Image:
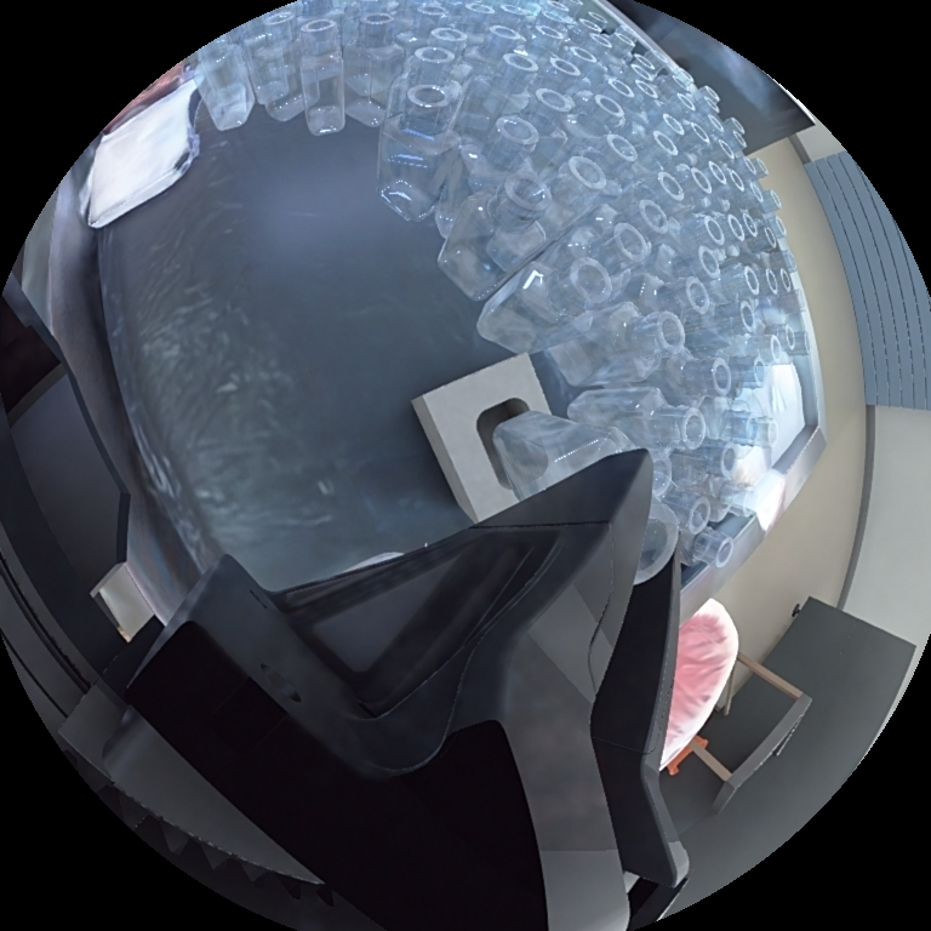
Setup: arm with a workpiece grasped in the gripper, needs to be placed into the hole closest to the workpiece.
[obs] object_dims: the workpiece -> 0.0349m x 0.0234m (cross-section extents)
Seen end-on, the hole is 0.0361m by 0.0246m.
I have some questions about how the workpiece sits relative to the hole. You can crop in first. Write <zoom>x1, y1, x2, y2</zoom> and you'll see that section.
<zoom>380, 250, 800, 670</zoom>
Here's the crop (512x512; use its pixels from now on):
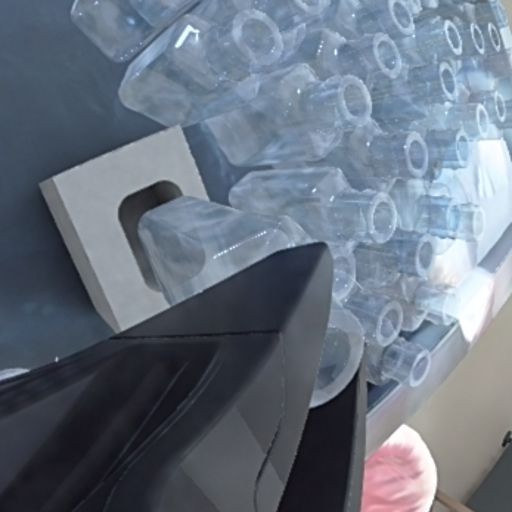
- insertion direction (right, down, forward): [-0.24, -0.15, 0.96]
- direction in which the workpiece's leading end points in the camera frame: [-0.11, -0.24, 0.96]
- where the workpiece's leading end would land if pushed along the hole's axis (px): (175, 248)
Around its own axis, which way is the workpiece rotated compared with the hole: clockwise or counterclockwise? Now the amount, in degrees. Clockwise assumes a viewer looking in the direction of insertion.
counterclockwise, 0.7°
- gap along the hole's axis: 5.2 mm
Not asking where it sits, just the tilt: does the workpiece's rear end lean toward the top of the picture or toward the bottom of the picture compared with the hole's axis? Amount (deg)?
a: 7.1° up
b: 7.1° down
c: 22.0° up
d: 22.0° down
b
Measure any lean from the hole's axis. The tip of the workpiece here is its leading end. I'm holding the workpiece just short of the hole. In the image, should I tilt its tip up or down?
Down
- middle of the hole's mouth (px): (163, 236)
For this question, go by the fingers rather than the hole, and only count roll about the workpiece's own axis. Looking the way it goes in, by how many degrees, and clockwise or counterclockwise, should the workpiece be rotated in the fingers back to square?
It should be rotated 9.9° counterclockwise back to square.
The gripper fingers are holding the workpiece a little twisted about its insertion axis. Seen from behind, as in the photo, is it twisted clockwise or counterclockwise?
Clockwise
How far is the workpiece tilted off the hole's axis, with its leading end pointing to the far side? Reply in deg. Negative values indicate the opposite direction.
6.2
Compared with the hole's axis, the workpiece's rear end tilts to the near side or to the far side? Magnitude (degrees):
near side, 6.2°
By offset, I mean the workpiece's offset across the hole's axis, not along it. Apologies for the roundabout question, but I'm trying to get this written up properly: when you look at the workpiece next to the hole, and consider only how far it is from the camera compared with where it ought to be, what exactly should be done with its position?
Move it closer to the camera
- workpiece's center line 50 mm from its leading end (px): (244, 299)
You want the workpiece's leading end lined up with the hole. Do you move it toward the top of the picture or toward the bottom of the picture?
up
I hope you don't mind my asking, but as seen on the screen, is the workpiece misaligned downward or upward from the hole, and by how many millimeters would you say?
Downward, 2.9 mm
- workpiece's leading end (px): (181, 250)
